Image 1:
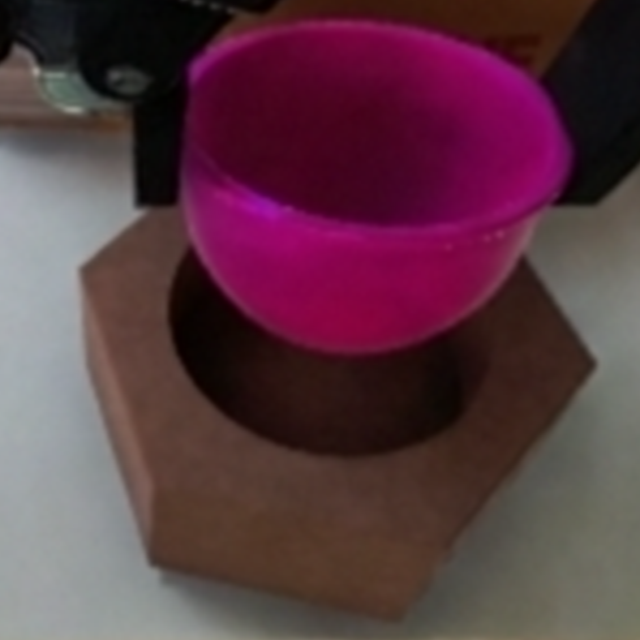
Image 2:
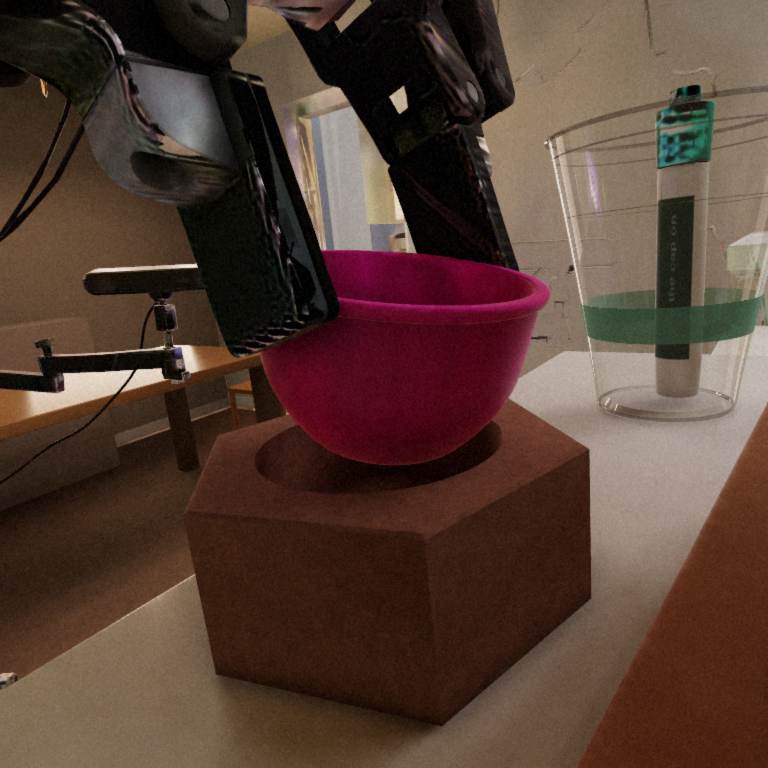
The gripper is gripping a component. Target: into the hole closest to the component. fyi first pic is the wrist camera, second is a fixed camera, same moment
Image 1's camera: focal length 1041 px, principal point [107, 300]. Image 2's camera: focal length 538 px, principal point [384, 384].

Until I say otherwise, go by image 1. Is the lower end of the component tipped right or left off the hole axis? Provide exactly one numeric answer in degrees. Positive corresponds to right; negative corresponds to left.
3
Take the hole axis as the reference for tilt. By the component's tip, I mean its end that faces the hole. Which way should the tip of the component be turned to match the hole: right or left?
Left
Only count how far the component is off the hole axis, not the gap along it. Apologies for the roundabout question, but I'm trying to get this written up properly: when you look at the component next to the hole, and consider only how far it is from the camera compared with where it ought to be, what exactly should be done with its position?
Move it closer to the camera
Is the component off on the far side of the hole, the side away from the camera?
Yes
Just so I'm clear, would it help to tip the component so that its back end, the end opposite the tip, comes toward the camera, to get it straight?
Yes
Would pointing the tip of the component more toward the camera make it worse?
Yes
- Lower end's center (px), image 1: [335, 285]
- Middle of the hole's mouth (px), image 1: [328, 312]
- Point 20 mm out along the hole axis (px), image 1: [347, 241]
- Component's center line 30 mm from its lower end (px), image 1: [362, 139]
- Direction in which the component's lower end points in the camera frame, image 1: [0.01, 0.74, 0.67]
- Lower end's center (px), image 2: [385, 428]
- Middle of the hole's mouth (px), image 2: [378, 439]
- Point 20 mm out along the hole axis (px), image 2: [368, 354]
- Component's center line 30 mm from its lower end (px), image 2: [395, 294]
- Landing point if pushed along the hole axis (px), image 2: [386, 443]
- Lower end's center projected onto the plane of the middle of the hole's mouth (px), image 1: [331, 297]
